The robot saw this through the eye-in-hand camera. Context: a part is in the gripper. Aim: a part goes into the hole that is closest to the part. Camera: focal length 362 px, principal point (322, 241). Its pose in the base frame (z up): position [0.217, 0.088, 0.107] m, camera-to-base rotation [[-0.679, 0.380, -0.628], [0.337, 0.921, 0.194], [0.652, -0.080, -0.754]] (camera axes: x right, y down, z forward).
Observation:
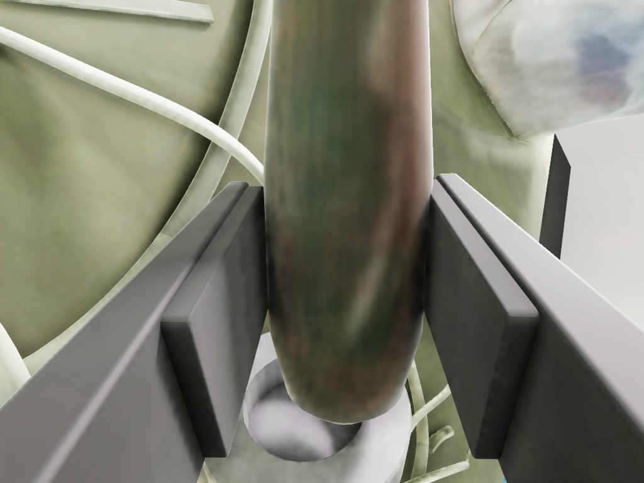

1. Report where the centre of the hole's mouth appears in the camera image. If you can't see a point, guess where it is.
(304, 398)
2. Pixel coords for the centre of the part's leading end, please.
(342, 404)
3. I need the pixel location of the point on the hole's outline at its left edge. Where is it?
(243, 398)
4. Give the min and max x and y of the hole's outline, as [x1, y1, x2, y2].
[242, 351, 365, 461]
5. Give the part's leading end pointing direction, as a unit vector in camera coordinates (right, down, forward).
[0.00, 0.96, 0.28]
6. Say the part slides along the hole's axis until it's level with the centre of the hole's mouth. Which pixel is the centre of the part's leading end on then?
(342, 411)
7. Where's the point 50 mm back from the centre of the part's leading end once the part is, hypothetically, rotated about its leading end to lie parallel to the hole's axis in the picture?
(352, 208)
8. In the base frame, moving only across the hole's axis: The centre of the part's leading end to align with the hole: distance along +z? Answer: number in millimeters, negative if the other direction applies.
-8
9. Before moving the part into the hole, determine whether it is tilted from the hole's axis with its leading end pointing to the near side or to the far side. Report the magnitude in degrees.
Near side, 15 degrees
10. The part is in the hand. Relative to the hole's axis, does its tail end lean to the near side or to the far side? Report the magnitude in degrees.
Far side, 15 degrees
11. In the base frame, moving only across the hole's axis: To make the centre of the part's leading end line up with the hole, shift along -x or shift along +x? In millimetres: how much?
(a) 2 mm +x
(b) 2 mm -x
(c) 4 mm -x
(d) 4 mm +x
d
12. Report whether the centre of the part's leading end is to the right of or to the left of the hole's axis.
Right
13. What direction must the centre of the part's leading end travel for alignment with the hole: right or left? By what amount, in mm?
Left, 9 mm
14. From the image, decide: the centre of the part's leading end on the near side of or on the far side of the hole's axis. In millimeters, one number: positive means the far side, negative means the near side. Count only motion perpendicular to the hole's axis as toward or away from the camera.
-3
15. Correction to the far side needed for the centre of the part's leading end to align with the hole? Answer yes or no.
Yes
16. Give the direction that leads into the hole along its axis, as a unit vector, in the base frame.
[0.00, 0.89, -0.46]
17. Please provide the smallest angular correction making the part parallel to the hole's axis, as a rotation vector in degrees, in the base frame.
[-10, 5, 10]
